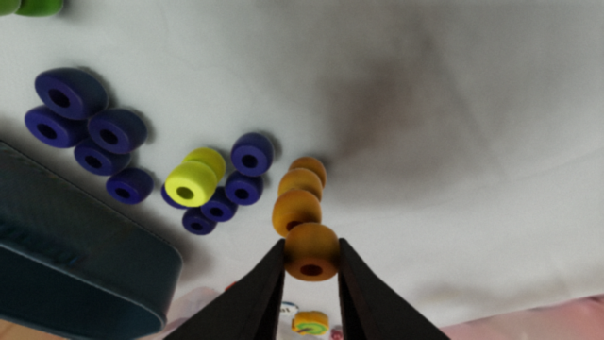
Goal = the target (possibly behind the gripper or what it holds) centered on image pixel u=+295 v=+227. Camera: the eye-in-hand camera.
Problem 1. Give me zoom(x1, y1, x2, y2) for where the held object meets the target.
zoom(240, 170, 390, 320)
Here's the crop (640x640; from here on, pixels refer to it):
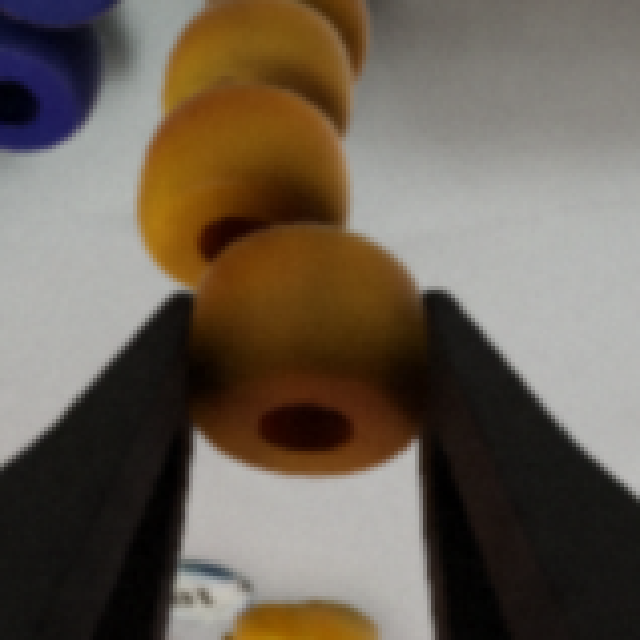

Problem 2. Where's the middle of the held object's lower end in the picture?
[309, 282]

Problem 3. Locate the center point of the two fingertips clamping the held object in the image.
[307, 333]

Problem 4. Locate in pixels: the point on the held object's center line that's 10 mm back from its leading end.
[307, 356]

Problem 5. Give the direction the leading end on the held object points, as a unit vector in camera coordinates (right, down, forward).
[0.06, -0.62, 0.79]

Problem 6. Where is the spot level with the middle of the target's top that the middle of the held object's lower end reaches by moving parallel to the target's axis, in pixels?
[309, 258]

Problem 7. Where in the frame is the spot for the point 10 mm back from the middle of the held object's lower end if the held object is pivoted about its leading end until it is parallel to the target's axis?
[308, 353]

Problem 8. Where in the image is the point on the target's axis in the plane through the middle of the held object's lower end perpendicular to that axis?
[237, 270]

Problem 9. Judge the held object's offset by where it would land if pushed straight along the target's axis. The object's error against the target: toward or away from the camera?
Away

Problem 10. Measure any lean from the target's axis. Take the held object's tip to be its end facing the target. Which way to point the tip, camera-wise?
Away from the camera.

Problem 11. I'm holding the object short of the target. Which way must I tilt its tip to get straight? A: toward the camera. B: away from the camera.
B

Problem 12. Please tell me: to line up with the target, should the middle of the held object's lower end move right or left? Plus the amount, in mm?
9 mm left
